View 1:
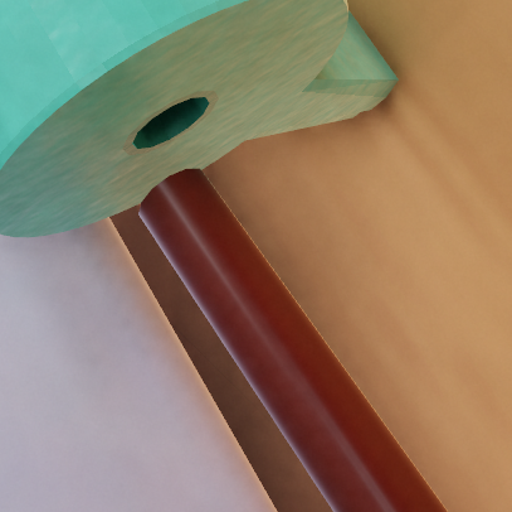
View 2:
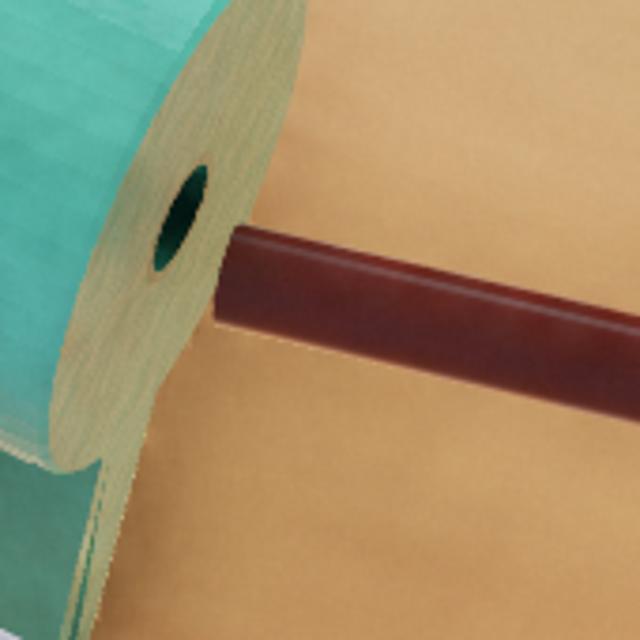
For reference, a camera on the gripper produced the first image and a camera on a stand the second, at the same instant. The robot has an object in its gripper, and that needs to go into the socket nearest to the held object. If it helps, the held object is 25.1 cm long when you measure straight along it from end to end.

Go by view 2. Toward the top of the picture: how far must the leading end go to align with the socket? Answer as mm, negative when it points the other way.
2.0

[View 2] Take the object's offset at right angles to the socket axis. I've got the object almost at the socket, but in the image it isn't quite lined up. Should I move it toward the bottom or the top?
top

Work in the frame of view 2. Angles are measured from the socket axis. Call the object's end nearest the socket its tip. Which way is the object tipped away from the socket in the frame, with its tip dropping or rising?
dropping

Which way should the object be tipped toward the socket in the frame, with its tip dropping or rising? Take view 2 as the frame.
rising

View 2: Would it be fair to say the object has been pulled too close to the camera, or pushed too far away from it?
pulled

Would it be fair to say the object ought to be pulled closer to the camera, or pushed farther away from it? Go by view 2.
pushed

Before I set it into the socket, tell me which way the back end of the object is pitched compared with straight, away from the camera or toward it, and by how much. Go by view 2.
Away from the camera by 2°

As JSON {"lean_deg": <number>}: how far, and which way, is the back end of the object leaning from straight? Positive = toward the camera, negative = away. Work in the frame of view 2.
{"lean_deg": -2}
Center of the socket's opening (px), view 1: (171, 123)
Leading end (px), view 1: (171, 194)
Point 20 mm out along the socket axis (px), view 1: (299, 332)
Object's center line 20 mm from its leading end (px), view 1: (309, 394)
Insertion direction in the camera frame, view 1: [-0.48, -0.80, 0.35]
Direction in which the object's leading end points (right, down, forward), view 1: [-0.49, -0.70, 0.52]
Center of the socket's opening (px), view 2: (180, 217)
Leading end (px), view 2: (227, 273)
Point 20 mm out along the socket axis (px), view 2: (468, 347)
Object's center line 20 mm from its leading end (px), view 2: (540, 347)
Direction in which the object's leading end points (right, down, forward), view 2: [-0.97, -0.22, 0.12]
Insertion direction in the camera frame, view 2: [-0.90, -0.40, 0.17]
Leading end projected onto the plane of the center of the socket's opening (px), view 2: (157, 242)
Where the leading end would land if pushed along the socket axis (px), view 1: (143, 147)
